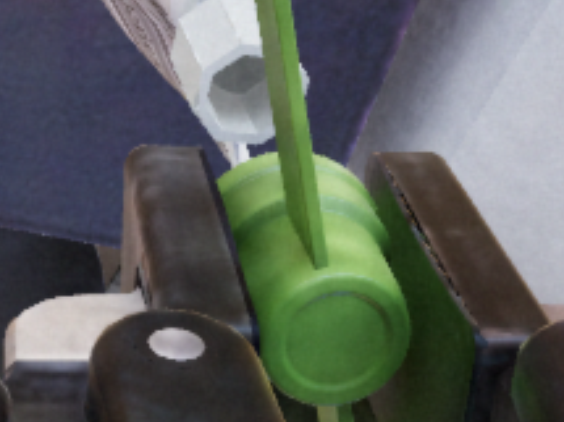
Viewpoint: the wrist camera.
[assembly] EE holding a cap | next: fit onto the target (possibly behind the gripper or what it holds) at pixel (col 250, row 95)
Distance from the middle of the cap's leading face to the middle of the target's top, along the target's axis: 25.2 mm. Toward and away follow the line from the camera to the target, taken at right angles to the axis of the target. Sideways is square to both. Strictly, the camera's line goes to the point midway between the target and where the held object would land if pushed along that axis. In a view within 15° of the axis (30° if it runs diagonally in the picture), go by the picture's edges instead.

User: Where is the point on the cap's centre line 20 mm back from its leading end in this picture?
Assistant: [339, 343]
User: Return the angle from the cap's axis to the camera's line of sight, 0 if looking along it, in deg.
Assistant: 30°
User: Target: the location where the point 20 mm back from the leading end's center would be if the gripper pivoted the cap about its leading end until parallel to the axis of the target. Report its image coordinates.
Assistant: [337, 368]
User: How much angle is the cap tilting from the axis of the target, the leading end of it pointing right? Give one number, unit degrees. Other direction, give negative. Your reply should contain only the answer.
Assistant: -3
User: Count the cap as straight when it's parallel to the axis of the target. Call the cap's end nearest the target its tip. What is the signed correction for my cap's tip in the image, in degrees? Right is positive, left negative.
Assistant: 3°
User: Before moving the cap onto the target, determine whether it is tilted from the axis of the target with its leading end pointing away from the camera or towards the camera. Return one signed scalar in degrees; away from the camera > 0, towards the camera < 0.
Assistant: 7
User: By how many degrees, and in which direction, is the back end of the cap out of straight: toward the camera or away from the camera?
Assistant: 7°, toward the camera
